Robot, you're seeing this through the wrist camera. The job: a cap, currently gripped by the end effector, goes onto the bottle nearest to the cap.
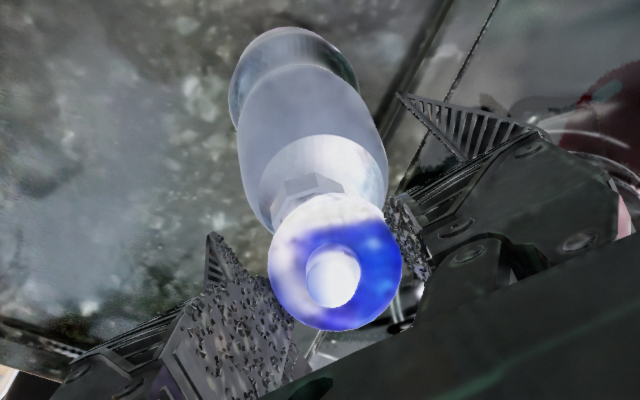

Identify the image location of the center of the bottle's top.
(314,226)

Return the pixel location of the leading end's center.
(336,254)

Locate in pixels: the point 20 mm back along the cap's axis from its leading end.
(333,272)

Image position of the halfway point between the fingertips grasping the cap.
(332,250)

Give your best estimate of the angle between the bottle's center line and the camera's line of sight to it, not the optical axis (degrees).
25

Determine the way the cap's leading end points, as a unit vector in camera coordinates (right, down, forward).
[0.06, -0.11, 0.99]

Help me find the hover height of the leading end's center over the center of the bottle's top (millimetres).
38.0

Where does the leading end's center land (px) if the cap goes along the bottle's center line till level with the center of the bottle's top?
(320,194)

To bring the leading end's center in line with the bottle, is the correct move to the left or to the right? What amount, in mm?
3.8 mm left

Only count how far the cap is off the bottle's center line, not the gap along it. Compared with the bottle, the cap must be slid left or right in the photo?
Left

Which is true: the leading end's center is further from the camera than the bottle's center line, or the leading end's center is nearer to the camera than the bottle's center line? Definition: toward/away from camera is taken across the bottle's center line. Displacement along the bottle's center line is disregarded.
nearer

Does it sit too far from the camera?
No.

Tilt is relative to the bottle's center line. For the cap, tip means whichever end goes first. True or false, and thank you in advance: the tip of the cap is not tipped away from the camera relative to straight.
False

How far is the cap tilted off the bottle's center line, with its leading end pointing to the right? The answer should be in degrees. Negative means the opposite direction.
5
